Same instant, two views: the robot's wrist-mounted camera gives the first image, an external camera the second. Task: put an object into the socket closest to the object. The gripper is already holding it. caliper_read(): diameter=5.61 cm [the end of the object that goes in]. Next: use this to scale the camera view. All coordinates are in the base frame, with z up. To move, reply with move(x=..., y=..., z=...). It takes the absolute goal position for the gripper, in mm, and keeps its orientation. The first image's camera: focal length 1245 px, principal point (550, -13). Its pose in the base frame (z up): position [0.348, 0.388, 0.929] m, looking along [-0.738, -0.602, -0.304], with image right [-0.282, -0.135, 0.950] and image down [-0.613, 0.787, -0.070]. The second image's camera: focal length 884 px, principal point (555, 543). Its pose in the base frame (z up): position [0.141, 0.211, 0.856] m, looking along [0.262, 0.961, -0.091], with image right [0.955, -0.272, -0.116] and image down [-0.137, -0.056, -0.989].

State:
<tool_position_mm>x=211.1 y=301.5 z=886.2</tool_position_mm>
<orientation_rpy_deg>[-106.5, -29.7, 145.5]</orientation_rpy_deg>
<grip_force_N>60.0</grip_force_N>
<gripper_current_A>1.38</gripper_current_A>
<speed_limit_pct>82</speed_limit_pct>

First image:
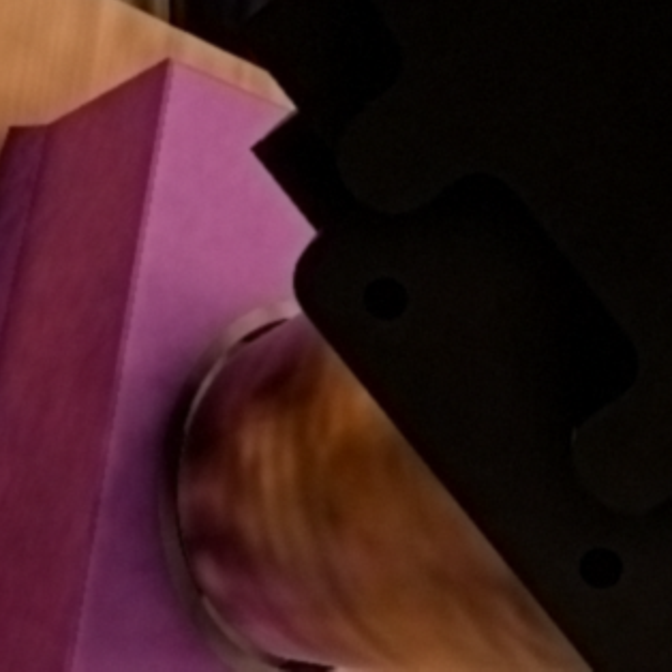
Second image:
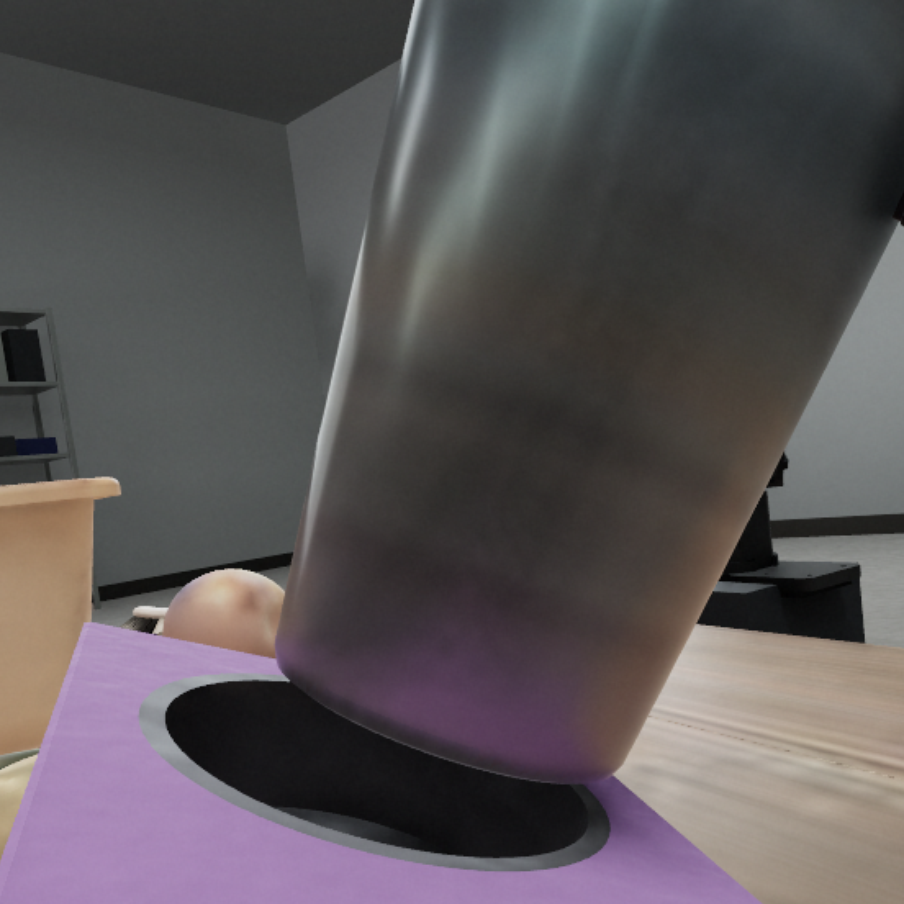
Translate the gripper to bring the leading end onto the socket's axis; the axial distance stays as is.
move(x=204.6, y=298.2, z=888.9)
